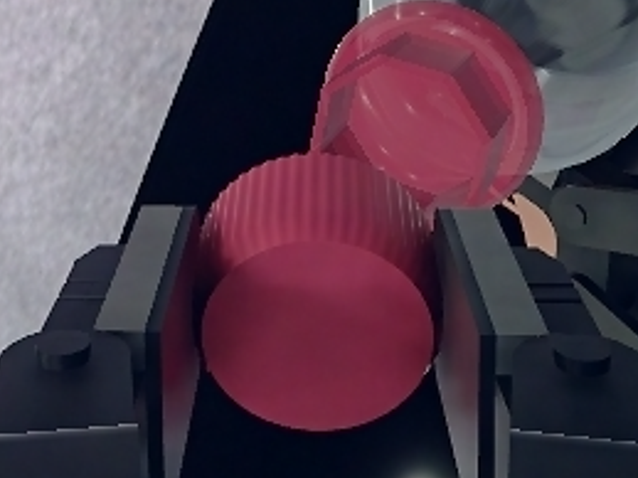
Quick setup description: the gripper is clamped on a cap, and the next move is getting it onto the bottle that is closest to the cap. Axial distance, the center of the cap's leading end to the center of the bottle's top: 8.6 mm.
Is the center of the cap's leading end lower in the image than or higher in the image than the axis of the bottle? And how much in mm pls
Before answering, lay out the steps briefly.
Leading end at (316, 255), bottle at (398, 147)
Gap along the axis ≈ 8.6 mm
Pushed straight on, it lands at (337, 230)
Its miss has a component of 92.1 px down in the image
Scale that way ≈ 7.17 px/mm
Offset = 92.1 / 7.17 = 12.8 mm
Final answer: 12.8 mm lower
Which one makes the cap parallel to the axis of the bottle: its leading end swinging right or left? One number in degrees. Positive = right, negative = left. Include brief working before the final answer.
Leading end at (316, 255)
10 mm back along its center line: (316, 305)
If it were straight, that would be at (288, 288)
The difference has a component of 26.1 px right
At about 7.91 px/mm, that's 26.1 / 7.91 = 3.3 mm
Its rear end leans asin(3.3 / 10) = 19° that way, so its leading end points left
Final answer: 19
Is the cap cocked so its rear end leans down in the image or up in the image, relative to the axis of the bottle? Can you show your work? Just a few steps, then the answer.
Leading end at (316, 255)
10 mm back along its center line: (316, 305)
If it were straight, that would be at (288, 288)
The difference has a component of 15.2 px down in the image
At about 7.75 px/mm, that's 15.2 / 7.75 = 2.0 mm
Its rear end leans asin(2.0 / 10) = 12° that way, so its leading end points up in the image
Final answer: Down
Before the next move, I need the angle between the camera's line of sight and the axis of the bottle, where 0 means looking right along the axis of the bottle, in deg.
25
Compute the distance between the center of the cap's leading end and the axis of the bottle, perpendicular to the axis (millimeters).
15.2
